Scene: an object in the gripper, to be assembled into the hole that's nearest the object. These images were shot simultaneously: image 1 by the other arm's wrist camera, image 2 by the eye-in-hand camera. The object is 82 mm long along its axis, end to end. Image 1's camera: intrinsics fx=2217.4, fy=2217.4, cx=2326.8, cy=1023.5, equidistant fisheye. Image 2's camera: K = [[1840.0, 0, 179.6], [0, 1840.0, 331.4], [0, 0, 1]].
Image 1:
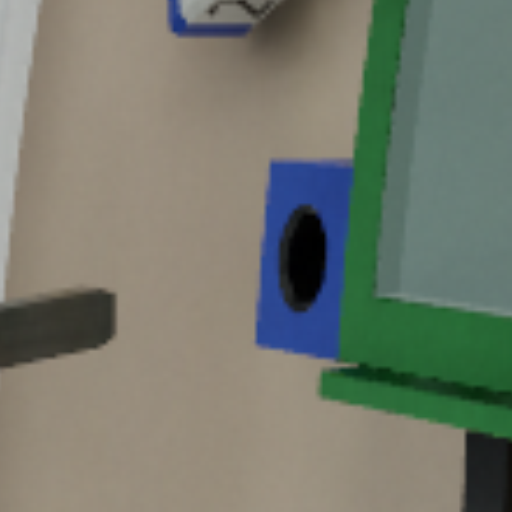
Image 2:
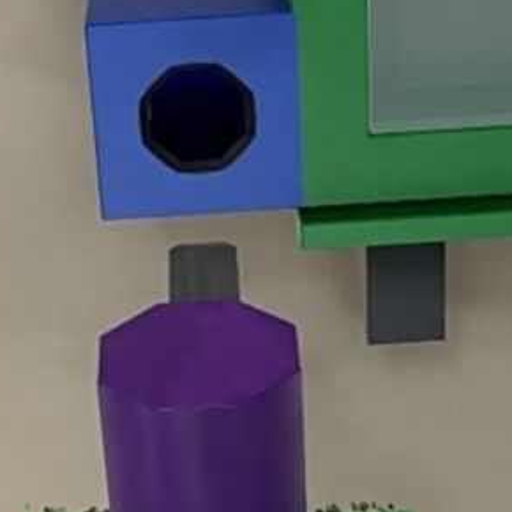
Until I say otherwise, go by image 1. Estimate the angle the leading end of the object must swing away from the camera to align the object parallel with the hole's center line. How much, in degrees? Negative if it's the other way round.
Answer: +0.9
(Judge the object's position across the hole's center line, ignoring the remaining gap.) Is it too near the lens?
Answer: No
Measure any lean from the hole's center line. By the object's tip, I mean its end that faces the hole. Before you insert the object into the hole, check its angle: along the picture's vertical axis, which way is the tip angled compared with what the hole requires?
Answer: Up
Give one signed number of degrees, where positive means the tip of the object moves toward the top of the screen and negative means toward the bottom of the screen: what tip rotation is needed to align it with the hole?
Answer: -4.1
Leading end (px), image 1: (108, 313)
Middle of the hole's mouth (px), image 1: (301, 258)
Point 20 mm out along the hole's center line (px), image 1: (194, 266)
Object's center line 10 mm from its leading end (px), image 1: (50, 324)
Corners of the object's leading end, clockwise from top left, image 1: (98, 286), (117, 289), (117, 340), (99, 336)
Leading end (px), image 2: (203, 264)
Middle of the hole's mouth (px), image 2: (197, 118)
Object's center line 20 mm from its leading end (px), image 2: (206, 354)
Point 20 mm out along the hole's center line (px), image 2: (201, 175)
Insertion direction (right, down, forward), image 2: [-0.01, -0.45, 0.89]
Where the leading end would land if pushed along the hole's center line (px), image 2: (196, 156)
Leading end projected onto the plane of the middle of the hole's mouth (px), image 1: (297, 294)
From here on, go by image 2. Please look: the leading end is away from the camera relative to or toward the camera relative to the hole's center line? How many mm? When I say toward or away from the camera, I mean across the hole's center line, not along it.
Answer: 5.3 mm away
